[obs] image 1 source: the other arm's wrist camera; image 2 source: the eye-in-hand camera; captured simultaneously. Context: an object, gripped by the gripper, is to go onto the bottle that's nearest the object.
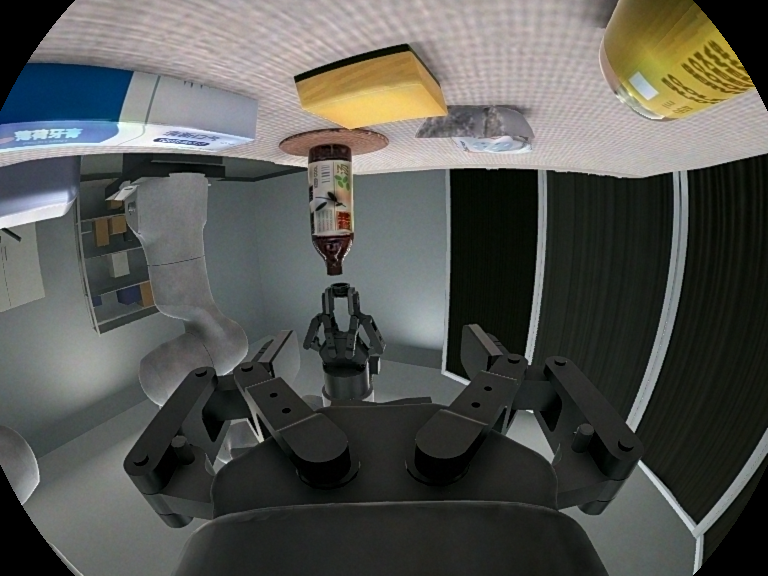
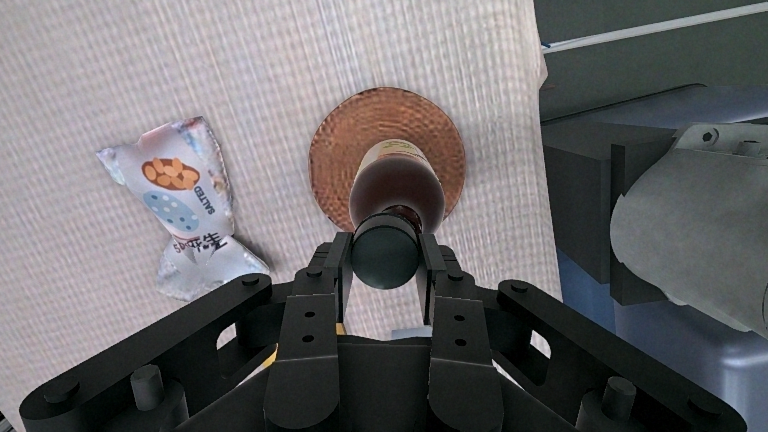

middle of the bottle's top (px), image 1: (334, 274)
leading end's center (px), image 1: (340, 284)
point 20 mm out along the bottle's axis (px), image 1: (335, 287)
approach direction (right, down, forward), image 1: [-0.03, -0.97, -0.25]
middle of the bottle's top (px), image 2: (398, 235)
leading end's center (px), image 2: (385, 243)
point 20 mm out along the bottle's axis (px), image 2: (400, 251)
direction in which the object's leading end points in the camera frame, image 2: [0.02, -0.31, 0.95]
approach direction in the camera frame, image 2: [0.01, -0.30, 0.95]
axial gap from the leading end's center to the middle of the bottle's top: 17 mm
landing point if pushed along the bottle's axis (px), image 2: (385, 230)
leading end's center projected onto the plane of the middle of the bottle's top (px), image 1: (339, 273)
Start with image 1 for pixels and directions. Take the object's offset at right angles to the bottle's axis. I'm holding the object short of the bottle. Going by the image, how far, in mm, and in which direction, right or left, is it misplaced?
7 mm, right
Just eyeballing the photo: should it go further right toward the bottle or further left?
It should go further left.
